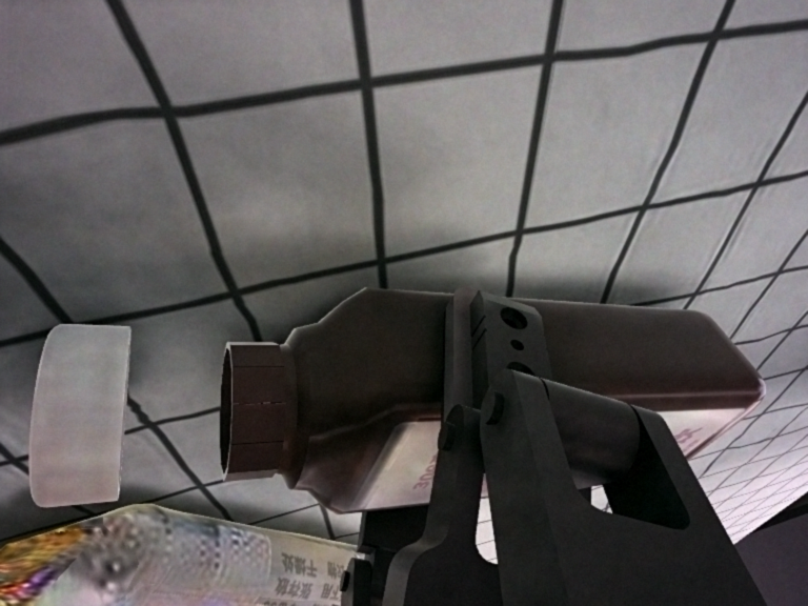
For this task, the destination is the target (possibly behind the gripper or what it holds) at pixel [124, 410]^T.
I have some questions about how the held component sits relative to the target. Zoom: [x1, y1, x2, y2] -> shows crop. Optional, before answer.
[40, 130, 470, 560]
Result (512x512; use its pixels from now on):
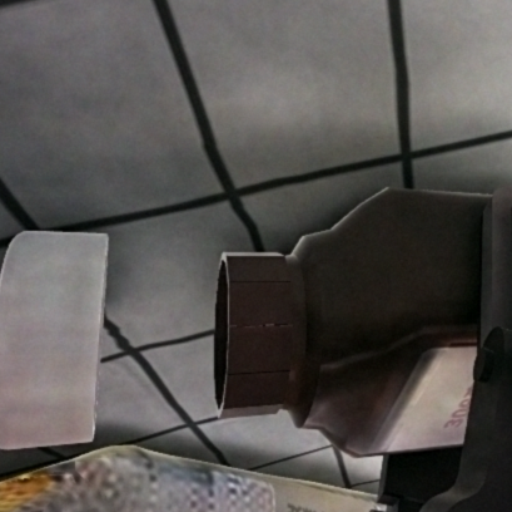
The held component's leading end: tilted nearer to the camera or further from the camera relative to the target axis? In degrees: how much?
further, 3°
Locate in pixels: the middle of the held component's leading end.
(219, 332)
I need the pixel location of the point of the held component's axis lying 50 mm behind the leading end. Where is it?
(451, 326)
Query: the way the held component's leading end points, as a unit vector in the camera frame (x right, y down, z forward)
[-0.92, -0.05, -0.40]
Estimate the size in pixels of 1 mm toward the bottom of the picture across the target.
5.5
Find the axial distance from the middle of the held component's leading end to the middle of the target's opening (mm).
20.6 mm
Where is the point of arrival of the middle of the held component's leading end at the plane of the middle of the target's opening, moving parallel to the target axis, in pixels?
(100, 336)
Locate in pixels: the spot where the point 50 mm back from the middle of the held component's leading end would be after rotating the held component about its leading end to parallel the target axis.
(445, 326)
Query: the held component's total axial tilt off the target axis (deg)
3°
